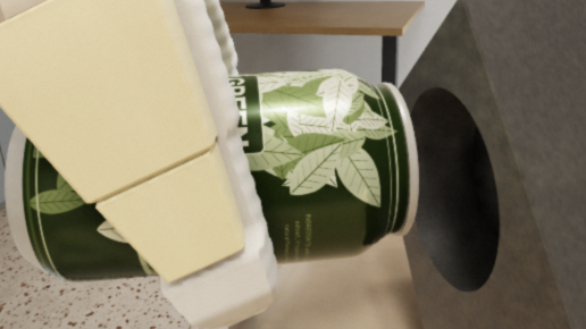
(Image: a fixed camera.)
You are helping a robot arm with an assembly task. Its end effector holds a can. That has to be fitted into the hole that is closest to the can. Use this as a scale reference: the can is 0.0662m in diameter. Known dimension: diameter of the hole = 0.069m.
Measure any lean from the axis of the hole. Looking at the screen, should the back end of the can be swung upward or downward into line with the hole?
downward
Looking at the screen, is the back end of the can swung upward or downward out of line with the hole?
upward
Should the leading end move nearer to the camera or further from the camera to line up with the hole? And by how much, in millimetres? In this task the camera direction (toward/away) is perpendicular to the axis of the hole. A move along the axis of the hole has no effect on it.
Nearer, 7 mm
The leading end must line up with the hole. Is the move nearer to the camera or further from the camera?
Nearer
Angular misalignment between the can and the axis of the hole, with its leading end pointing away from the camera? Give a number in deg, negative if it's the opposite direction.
-3
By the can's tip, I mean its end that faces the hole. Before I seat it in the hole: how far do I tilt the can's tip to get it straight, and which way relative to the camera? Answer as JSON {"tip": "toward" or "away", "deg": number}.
{"tip": "away", "deg": 3}
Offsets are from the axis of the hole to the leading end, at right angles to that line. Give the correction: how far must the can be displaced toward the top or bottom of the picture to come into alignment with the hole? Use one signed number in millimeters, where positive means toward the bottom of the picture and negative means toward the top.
+12 mm
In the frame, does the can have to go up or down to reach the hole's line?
It has to go down in the frame.
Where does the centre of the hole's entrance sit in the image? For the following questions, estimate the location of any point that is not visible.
(443, 186)
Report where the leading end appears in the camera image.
(393, 157)
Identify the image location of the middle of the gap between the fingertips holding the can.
(252, 220)
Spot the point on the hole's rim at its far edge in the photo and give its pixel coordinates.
(407, 187)
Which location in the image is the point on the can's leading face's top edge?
(385, 83)
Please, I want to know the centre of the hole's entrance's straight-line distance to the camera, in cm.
18.2 cm
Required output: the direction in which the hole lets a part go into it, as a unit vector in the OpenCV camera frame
[0.99, -0.09, 0.13]
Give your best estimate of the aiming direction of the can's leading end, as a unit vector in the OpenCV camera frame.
[0.99, -0.06, 0.08]
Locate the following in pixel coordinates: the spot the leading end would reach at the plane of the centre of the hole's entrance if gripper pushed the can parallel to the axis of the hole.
(429, 153)
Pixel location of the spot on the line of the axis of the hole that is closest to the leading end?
(405, 191)
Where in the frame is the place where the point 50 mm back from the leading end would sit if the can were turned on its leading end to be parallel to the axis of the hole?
(254, 173)
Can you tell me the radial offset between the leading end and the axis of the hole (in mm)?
14 mm
